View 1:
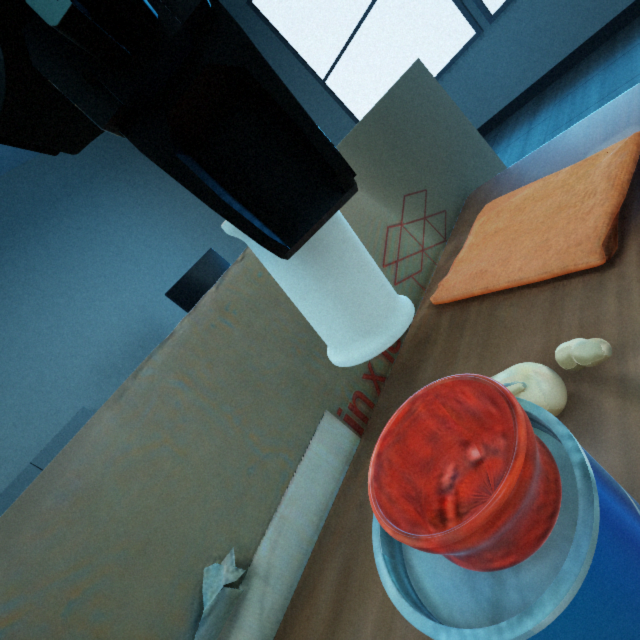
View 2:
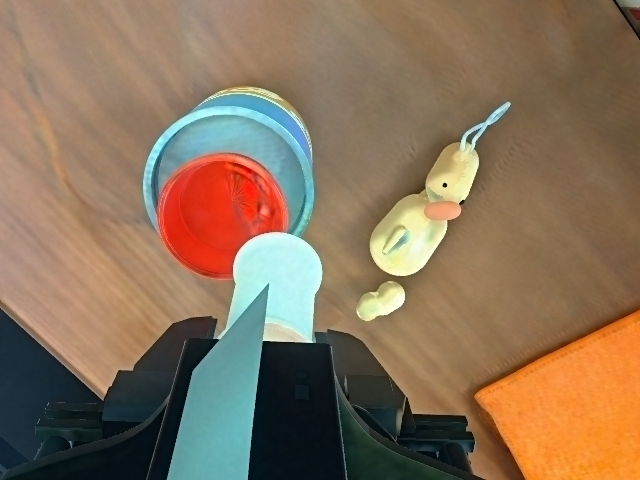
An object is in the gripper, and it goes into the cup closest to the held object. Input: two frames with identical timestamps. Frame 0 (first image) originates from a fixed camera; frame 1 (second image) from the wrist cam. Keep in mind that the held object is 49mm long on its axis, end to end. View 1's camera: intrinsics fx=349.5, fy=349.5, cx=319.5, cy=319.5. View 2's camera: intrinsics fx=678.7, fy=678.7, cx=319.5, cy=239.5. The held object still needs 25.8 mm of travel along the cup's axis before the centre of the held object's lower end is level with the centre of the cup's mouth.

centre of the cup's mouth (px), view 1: (432, 445)
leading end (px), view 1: (371, 332)
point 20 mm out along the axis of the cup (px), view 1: (379, 401)
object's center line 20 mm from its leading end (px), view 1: (332, 280)
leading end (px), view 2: (277, 270)
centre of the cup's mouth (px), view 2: (222, 219)
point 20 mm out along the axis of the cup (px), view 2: (215, 237)
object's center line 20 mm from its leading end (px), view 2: (273, 304)
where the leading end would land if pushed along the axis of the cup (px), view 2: (281, 245)
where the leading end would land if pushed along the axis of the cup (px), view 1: (428, 384)
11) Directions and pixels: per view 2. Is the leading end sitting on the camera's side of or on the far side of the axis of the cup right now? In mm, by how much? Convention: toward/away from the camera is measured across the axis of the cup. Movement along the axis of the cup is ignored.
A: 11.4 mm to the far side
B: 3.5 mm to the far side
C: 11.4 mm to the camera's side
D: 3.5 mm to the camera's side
B
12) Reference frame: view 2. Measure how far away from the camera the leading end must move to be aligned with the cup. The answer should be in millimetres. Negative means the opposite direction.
-3.5
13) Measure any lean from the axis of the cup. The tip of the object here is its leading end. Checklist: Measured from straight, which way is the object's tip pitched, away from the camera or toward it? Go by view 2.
The tip is pitched 11° toward the camera.
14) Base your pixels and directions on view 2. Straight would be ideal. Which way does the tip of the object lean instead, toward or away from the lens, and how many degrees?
Toward the lens, 11°
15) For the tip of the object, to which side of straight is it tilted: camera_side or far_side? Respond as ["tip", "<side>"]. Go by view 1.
["tip", "far_side"]
